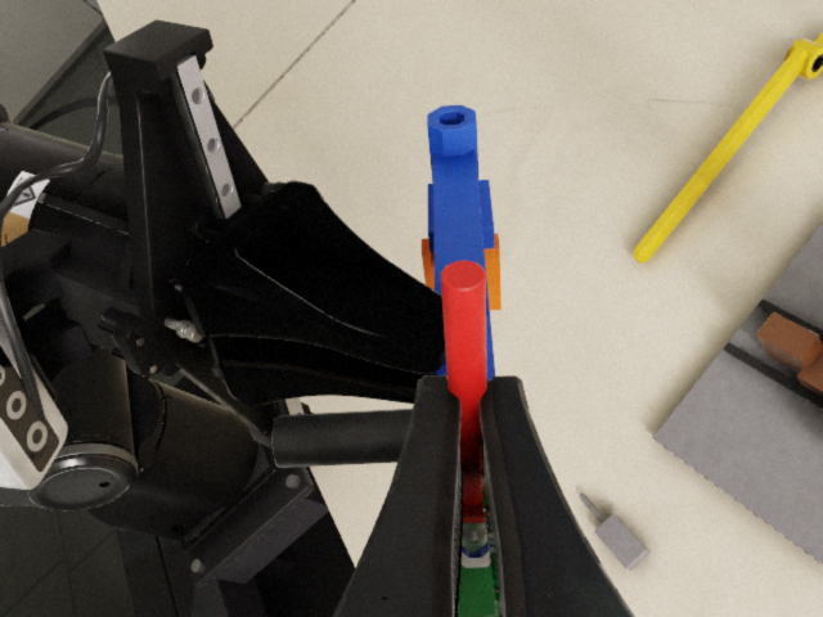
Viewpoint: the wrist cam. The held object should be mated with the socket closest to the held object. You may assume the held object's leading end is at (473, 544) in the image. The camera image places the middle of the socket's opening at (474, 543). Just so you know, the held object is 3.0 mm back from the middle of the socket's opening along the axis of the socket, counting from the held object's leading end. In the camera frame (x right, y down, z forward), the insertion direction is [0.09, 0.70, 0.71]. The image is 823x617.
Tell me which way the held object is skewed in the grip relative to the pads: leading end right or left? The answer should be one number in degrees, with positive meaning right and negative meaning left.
0

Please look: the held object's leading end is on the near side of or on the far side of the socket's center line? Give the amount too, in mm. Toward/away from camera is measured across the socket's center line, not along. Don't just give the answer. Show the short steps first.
Leading end at (473, 544), socket at (474, 543)
Gap along the axis ≈ 3.0 mm
Pushed straight in, it lands at (473, 551)
Its miss has a component of 7.8 px to the near side
Scale that way ≈ 4.31 px/mm
Offset = 7.8 / 4.31 = 1.8 mm
=> near side, 1.8 mm

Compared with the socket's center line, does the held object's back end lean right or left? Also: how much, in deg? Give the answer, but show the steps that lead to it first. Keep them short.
Leading end at (473, 544)
50 mm back along its center line: (467, 397)
If it were straight, that would be at (463, 400)
The difference has a component of 4.0 px right
At about 6.01 px/mm, that's 4.0 / 6.01 = 0.7 mm
Its back end leans asin(0.7 / 50) = 1° that way, so its leading end points left
=> right, 1°

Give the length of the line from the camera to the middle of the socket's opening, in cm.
17.5 cm

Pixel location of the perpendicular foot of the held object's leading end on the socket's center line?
(474, 537)
